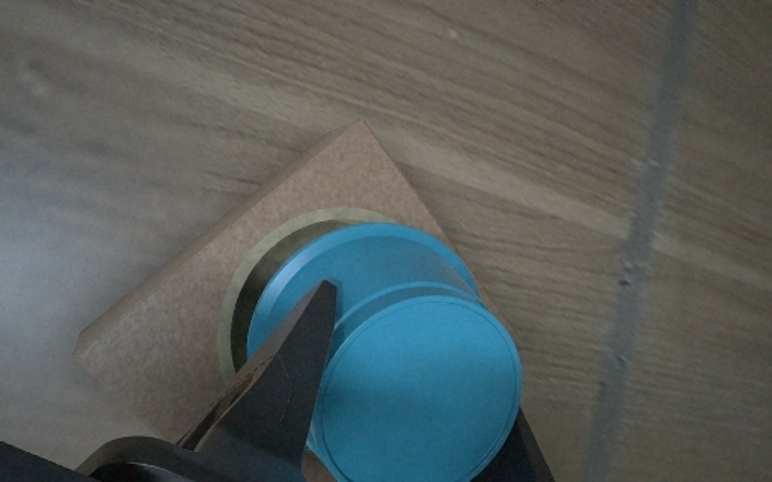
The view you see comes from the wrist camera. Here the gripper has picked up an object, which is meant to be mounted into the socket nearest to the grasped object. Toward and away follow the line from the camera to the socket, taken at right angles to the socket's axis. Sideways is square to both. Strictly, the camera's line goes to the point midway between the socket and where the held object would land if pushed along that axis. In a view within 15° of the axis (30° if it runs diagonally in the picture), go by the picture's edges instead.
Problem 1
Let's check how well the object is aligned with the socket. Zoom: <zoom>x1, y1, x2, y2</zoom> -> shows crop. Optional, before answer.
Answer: <zoom>120, 92, 510, 482</zoom>
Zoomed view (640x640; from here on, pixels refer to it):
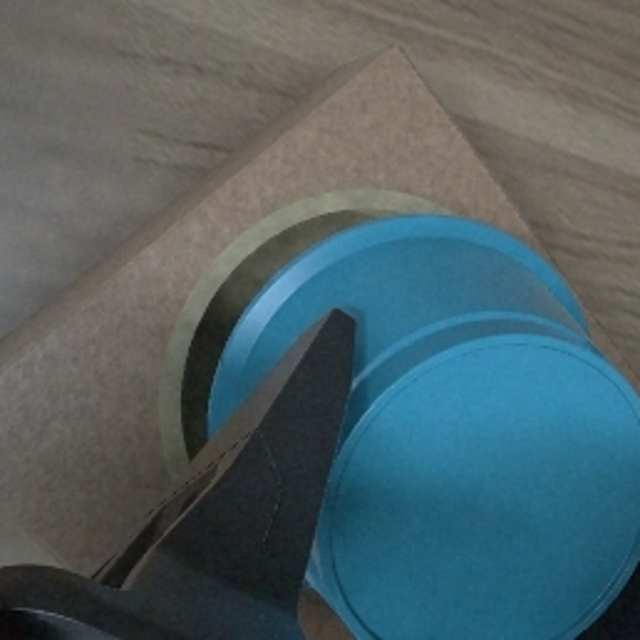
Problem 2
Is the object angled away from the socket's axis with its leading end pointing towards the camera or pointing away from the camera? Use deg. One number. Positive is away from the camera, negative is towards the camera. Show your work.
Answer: Leading end at (412, 410)
30 mm back along its center line: (469, 476)
If it were straight, that would be at (487, 444)
The difference has a component of 1.2 px towards the camera
At about 5.43 px/mm, that's 1.2 / 5.43 = 0.2 mm
Its back end leans asin(0.2 / 30) = 0° that way
Answer: 0
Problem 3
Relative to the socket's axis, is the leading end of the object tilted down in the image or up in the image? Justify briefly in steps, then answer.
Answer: Leading end at (412, 410)
30 mm back along its center line: (469, 476)
If it were straight, that would be at (487, 444)
The difference has a component of 35.9 px down in the image
At about 6.36 px/mm, that's 35.9 / 6.36 = 5.6 mm
Its back end leans asin(5.6 / 30) = 11° that way, so its leading end points up in the image
Answer: up
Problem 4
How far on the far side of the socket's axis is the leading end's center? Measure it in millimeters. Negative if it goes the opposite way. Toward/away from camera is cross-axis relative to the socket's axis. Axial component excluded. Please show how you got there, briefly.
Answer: Leading end at (412, 410), socket at (368, 391)
Gap along the axis ≈ 26.3 mm
Pushed straight in, it lands at (363, 387)
Its miss has a component of 6.1 px towards the camera
Scale that way ≈ 4.31 px/mm
Offset = 6.1 / 4.31 = 1.4 mm
Answer: -1.4
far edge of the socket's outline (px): (510, 457)
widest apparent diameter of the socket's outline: 373 px
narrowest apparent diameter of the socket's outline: 338 px
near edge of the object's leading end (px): (234, 327)
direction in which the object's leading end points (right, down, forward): [-0.33, -0.19, 0.92]
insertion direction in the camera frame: [-0.42, -0.03, 0.91]
